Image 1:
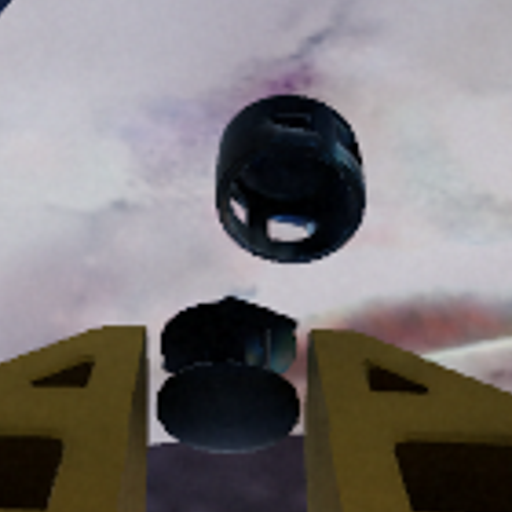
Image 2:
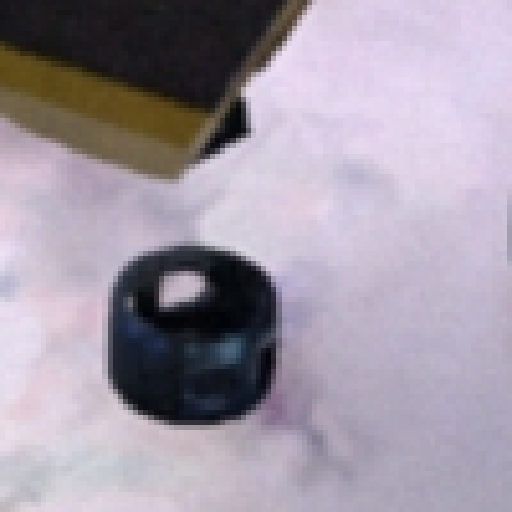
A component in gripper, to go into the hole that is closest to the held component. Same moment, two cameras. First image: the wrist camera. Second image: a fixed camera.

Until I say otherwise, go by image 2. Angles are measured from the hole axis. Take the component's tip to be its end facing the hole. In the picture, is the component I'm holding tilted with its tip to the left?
No
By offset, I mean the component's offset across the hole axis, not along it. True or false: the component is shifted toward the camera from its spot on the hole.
False
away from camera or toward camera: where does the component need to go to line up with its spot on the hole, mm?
toward camera, 8 mm
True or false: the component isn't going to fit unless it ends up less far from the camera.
True
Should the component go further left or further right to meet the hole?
right
